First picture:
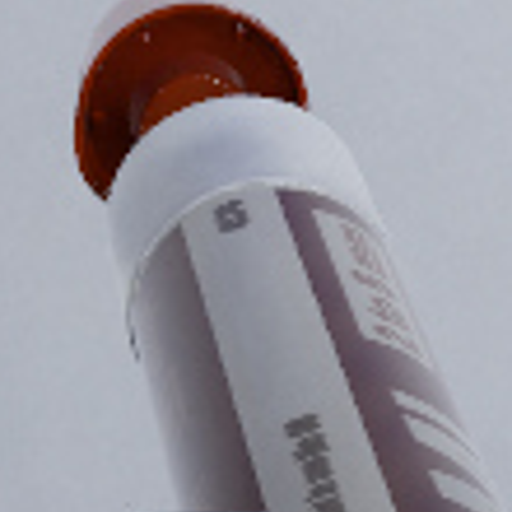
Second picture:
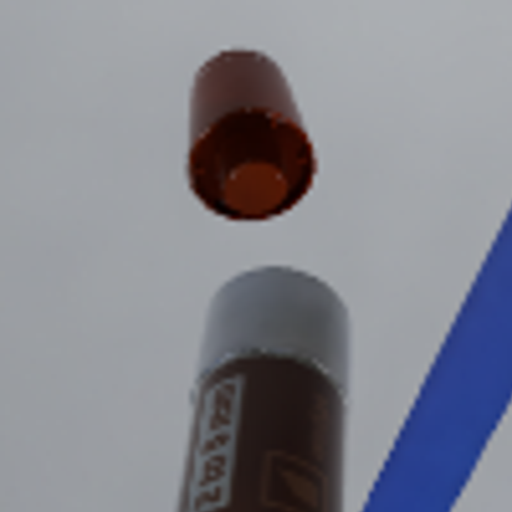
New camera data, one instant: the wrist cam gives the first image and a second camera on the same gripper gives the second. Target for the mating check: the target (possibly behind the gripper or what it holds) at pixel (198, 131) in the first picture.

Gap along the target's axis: 31.2 mm

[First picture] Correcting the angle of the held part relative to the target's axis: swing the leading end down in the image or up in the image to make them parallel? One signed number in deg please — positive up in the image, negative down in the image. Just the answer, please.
-8.9
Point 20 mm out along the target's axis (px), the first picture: (221, 183)
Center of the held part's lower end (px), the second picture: (277, 327)
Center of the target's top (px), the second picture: (254, 189)
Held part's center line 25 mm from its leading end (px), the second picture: (264, 464)
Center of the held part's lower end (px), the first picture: (234, 216)
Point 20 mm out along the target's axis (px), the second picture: (268, 273)
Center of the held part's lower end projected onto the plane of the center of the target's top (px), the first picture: (197, 131)

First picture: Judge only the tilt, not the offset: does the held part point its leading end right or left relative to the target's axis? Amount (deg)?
Left, 2.2°

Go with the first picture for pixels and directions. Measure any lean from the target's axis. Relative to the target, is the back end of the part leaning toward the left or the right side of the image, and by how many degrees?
Toward the right side, 2.2 degrees
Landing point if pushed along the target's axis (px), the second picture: (255, 188)
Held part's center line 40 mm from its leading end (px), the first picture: (319, 464)

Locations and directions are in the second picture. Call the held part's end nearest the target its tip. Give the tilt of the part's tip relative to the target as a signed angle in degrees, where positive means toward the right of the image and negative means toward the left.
+8.4°

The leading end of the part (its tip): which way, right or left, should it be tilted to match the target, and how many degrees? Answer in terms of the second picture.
Left, 8.4°

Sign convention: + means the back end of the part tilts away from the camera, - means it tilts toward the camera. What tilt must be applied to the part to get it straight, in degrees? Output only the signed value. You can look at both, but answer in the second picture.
+3.5

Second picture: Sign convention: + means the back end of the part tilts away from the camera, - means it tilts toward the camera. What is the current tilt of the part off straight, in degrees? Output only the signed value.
-3.5
